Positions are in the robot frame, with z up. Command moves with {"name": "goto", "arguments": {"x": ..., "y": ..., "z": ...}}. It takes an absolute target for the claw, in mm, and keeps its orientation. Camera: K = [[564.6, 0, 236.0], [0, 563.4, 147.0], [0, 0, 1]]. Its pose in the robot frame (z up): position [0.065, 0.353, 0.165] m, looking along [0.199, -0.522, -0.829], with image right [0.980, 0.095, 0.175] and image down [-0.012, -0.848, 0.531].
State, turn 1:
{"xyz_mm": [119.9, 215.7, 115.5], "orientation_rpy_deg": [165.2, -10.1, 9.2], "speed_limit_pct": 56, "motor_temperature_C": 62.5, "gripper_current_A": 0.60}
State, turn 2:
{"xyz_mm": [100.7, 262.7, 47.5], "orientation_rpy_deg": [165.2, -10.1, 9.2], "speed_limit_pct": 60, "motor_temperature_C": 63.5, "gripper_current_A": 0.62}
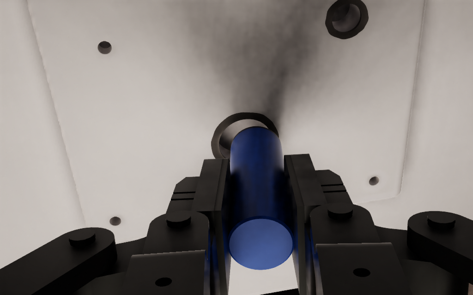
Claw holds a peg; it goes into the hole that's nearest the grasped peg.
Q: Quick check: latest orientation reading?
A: [165.2, -10.1, 9.2]
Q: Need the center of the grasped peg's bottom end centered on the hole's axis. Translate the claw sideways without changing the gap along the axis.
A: {"name": "goto", "arguments": {"x": 98.2, "y": 262.1, "z": 47.5}}
